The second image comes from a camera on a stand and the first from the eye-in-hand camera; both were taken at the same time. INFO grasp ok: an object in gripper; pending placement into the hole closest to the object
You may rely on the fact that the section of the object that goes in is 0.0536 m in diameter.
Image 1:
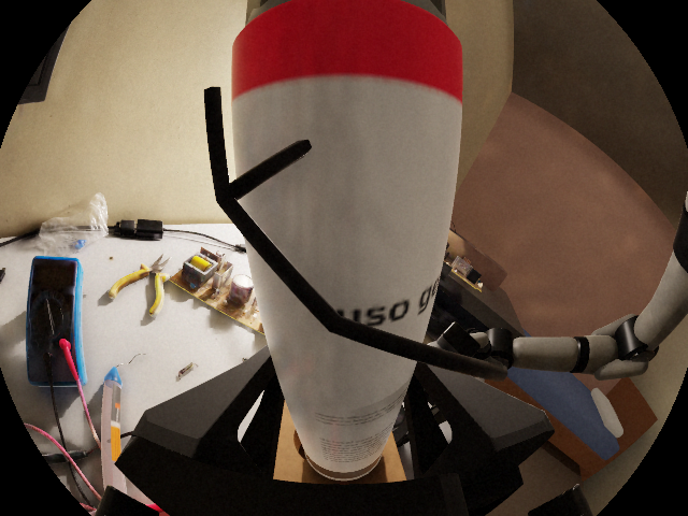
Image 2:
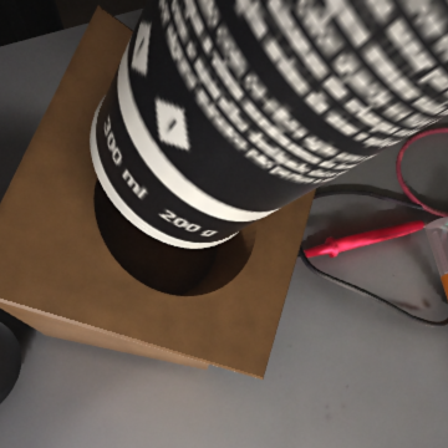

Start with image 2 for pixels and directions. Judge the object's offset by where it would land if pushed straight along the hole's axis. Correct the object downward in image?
Yes
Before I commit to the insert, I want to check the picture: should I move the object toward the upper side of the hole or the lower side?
Move it toward the lower side in the picture.
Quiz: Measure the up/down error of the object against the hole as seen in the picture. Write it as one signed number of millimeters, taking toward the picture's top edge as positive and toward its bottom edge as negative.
+13.1 mm
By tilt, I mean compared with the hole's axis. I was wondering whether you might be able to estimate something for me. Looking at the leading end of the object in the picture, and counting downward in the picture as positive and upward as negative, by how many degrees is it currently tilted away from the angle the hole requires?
+7.6°
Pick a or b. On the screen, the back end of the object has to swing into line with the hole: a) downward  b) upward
a
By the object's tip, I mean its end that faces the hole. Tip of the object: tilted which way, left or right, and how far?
4.8° to the left
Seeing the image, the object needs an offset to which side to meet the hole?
The right
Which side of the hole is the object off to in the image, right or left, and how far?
Left, 3.2 mm
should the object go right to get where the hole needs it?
yes
